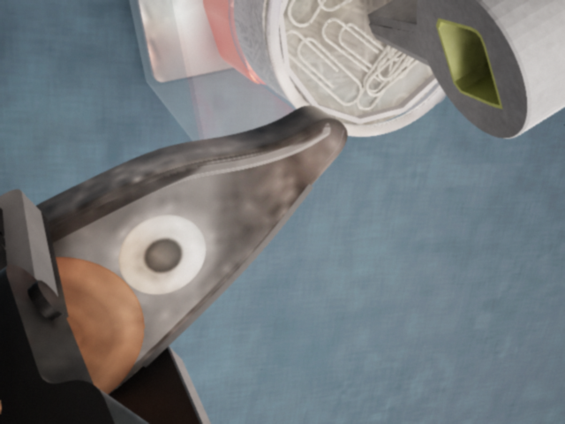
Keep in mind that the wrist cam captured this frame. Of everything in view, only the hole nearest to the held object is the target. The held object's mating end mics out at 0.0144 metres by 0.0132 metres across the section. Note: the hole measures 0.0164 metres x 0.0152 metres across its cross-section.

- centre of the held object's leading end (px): (334, 119)
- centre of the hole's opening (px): (467, 63)
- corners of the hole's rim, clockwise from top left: (436, 20), (480, 33), (500, 106), (456, 88)
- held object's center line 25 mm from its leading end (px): (234, 191)
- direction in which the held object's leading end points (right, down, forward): [0.80, -0.59, 0.10]
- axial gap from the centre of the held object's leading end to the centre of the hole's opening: 28.7 mm
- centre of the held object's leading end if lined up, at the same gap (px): (349, 134)
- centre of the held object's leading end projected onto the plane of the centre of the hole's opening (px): (450, 50)
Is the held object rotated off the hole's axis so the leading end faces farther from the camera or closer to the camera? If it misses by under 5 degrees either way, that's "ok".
ok
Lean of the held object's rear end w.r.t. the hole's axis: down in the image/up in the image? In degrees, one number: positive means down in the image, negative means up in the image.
+5
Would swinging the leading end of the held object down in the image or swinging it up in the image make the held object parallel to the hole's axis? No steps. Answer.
down
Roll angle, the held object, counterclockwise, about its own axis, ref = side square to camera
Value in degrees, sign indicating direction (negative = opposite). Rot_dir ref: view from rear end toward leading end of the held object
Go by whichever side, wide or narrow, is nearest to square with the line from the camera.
-30
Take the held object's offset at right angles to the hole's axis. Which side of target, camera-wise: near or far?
Far.
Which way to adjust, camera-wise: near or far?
Near.
